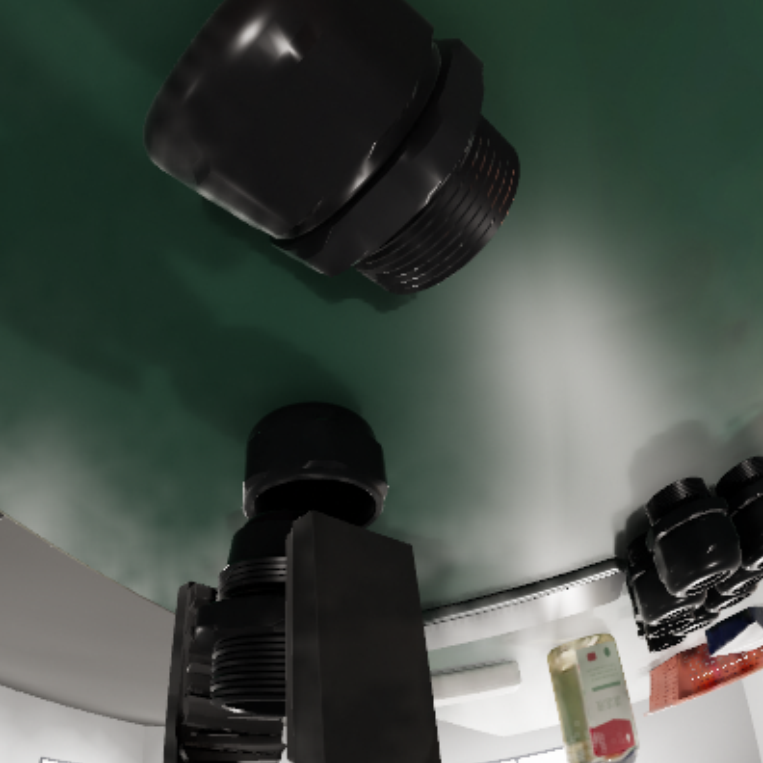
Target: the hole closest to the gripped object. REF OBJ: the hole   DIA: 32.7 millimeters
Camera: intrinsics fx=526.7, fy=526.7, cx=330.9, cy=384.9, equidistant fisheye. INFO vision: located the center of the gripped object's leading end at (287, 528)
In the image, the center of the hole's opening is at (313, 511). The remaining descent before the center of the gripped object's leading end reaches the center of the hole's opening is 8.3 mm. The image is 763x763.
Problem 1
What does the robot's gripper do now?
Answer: Move the gripped object 7.0 mm to the right and 6.6 mm away from the viewer. Then guide it straight in.
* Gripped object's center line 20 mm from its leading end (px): (286, 603)
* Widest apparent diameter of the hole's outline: 121 px
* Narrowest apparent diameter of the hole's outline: 58 px
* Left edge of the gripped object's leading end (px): (242, 527)
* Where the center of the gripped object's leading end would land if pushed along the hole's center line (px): (287, 500)
